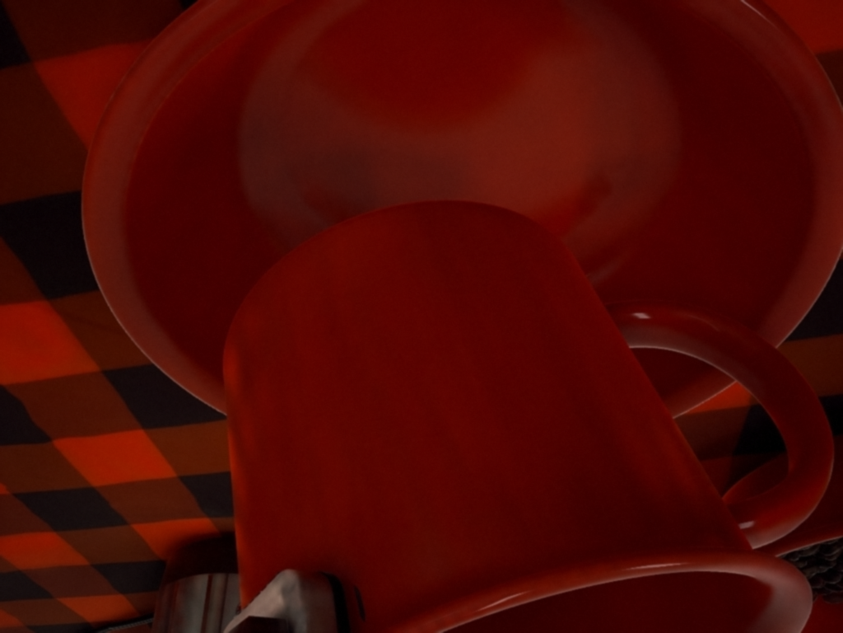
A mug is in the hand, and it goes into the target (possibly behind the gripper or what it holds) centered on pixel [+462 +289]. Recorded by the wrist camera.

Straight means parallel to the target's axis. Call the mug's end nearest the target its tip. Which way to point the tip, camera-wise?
Toward the camera.

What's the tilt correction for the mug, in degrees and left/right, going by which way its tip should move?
14° right

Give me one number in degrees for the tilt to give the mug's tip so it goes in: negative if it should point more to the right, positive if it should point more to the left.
-14°

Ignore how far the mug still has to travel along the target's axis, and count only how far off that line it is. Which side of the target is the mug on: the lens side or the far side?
the far side

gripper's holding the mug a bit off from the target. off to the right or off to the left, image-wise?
to the left
